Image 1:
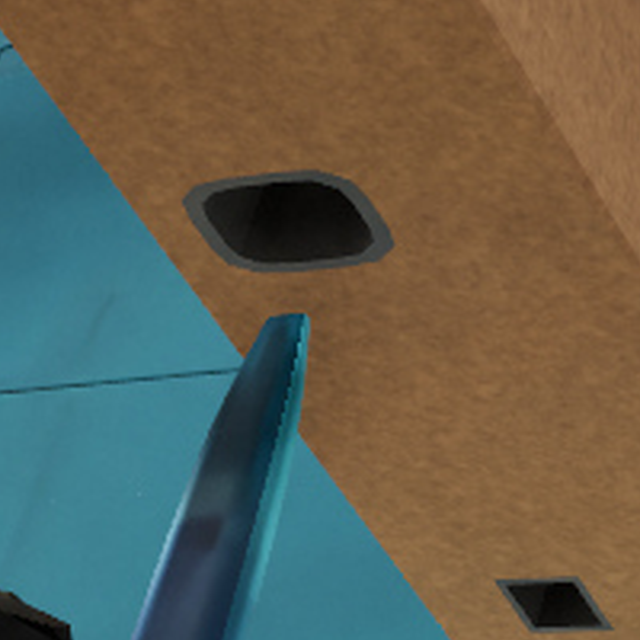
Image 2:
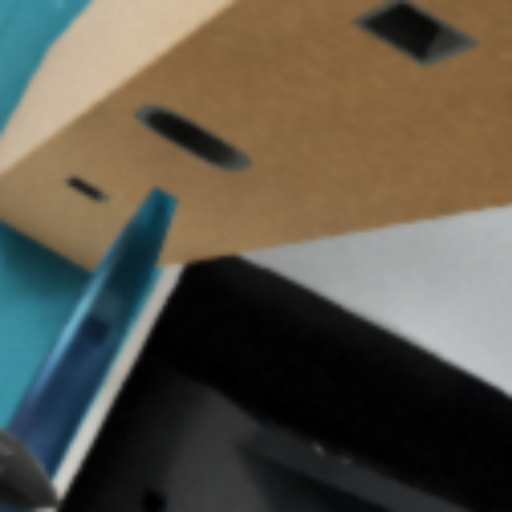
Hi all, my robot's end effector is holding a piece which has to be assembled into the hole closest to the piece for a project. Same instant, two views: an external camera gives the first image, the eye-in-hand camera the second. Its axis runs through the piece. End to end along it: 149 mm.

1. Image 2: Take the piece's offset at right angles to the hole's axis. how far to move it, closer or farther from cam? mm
closer, 3 mm
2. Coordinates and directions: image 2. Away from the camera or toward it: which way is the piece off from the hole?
away
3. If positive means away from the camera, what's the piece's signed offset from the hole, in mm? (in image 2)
+3 mm
